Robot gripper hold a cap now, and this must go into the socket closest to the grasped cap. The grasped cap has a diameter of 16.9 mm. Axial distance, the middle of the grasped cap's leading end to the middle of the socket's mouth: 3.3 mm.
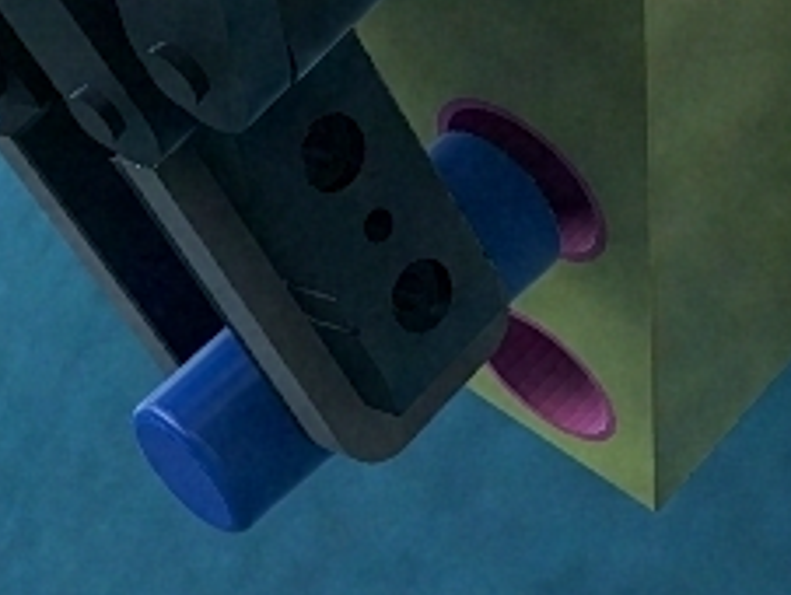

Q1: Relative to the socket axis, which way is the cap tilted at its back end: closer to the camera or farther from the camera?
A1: Closer
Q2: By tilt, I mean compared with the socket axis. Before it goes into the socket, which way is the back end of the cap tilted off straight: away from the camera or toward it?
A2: The back end is tilted 3° toward the camera.
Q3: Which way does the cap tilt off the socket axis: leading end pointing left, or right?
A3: Right
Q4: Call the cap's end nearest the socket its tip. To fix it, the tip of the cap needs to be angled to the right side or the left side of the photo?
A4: It needs to be angled to the left side.
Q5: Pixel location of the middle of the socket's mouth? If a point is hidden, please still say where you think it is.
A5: [520, 181]
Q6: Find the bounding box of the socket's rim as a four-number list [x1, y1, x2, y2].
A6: [447, 108, 596, 252]
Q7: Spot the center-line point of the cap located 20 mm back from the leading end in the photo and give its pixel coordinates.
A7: [355, 324]
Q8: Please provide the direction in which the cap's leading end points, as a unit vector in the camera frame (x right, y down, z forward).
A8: [0.71, -0.62, 0.33]
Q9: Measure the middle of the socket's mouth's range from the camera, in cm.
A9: 22.0 cm
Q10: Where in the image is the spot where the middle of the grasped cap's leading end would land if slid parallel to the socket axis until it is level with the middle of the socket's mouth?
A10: [518, 178]
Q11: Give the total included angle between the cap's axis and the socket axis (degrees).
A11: 5
